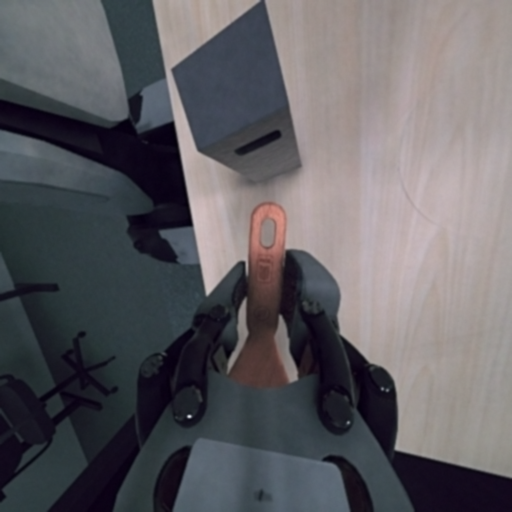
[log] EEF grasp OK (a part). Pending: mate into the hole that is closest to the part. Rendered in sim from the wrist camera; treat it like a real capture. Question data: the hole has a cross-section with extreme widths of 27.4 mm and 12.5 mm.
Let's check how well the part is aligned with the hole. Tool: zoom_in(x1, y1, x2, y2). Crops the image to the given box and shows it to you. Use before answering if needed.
zoom_in(160, 70, 410, 320)
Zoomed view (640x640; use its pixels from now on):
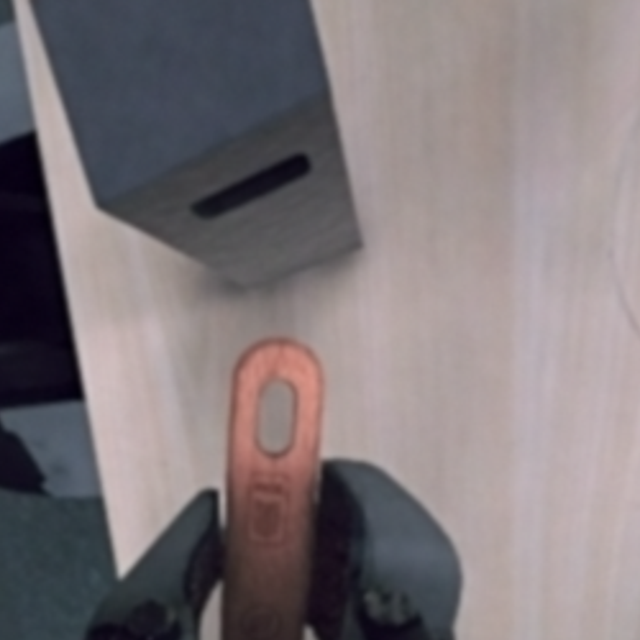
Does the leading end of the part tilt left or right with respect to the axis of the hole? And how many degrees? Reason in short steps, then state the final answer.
Leading end at (280, 339)
50 mm back along its center line: (268, 522)
If it were straight, that would be at (329, 515)
The difference has a component of 59.8 px left
At about 3.55 px/mm, that's 59.8 / 3.55 = 16.8 mm
Its rear end leans asin(16.8 / 50) = 20° that way, so its leading end points right
Answer: right, 20°
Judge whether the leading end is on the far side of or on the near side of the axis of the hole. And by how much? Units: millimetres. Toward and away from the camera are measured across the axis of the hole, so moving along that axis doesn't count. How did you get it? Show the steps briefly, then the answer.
Leading end at (280, 339), hole at (250, 189)
Gap along the axis ≈ 31.1 mm
Pushed straight in, it lands at (247, 217)
Its miss has a component of 25.5 px to the far side
Scale that way ≈ 1.69 px/mm
Offset = 25.5 / 1.69 = 15.1 mm
Answer: far side, 15.1 mm
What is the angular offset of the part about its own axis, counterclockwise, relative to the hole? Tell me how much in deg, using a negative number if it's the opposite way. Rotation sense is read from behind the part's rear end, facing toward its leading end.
-14
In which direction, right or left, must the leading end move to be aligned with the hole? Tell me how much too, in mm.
right, 2.4 mm
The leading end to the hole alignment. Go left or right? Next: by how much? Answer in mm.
right, 2.4 mm
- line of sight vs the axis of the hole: 68°
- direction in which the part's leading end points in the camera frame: [0.06, -0.98, -0.17]
